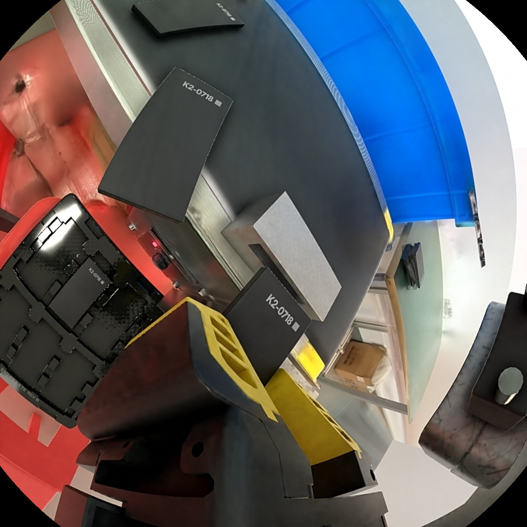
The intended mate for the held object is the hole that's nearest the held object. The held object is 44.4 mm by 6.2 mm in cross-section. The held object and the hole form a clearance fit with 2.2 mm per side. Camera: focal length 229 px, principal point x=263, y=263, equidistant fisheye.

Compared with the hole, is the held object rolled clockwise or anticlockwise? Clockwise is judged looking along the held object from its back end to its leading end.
Anticlockwise

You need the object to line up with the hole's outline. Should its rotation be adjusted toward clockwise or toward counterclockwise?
It should be adjusted toward clockwise.

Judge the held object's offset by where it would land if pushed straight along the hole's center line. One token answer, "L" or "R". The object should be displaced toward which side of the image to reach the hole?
L

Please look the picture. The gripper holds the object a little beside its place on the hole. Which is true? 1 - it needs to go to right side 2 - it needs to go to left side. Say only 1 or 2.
2

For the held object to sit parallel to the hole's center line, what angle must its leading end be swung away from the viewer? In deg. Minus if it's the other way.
2

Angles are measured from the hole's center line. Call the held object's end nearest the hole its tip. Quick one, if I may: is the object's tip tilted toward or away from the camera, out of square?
Toward

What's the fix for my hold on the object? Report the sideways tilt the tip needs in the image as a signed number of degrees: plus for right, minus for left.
-2°

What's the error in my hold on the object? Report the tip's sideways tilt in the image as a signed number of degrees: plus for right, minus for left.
2°

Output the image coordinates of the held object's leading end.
x=288, y=295

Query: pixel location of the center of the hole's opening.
x=278, y=276

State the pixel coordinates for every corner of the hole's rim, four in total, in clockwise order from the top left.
x=247, y=244, x=259, y=243, x=305, y=304, x=292, y=302

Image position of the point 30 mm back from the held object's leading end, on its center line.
x=255, y=339

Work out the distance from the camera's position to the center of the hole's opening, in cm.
12.7 cm

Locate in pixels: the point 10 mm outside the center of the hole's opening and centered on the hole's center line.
x=268, y=290

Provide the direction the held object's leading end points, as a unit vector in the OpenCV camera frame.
[0.59, -0.70, 0.40]

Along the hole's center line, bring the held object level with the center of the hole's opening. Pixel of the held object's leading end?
x=293, y=287

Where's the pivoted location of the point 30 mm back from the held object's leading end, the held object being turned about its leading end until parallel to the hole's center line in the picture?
x=257, y=340

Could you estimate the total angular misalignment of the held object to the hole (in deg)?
3°
